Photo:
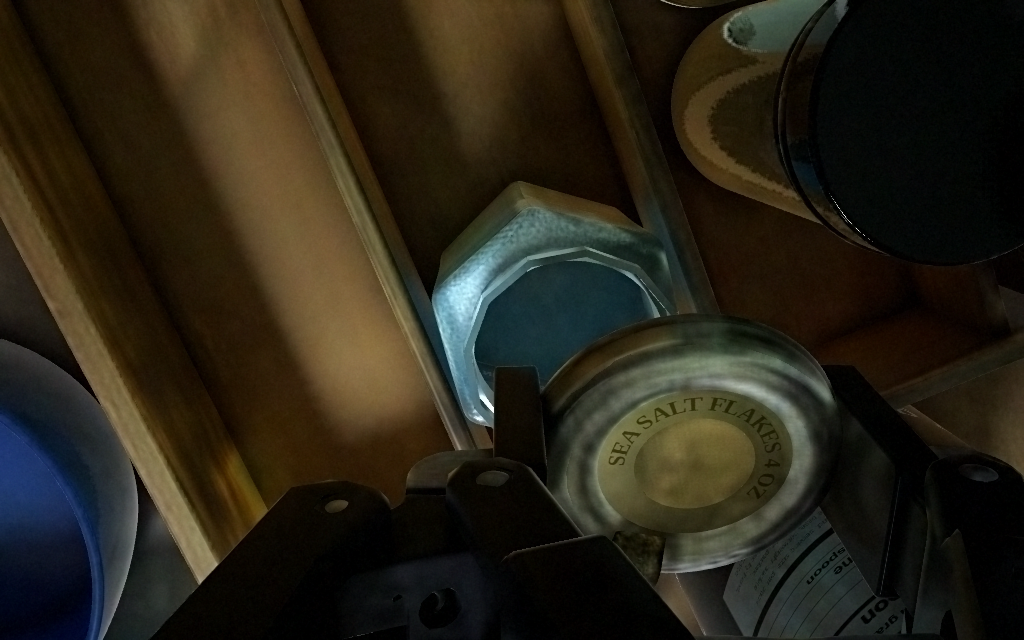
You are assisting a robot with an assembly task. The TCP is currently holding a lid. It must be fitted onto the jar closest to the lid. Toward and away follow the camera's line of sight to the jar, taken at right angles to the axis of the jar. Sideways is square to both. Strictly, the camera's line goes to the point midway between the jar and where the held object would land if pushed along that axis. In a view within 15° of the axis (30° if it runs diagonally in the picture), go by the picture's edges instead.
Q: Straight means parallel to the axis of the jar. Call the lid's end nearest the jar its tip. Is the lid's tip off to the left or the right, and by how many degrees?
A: The right, 12°
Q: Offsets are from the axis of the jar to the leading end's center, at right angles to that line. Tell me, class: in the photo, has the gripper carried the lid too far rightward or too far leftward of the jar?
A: It has carried it too far rightward.
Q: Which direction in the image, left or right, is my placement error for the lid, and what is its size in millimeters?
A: Right, 8.9 mm
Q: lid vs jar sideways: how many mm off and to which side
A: 8.9 mm, right
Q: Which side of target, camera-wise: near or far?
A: Far.
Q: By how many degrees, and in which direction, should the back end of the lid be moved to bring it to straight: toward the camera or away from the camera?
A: 18°, toward the camera
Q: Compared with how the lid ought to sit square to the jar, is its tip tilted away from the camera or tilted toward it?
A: Toward it
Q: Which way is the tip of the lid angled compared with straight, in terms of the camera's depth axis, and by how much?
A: Toward the camera, 18°
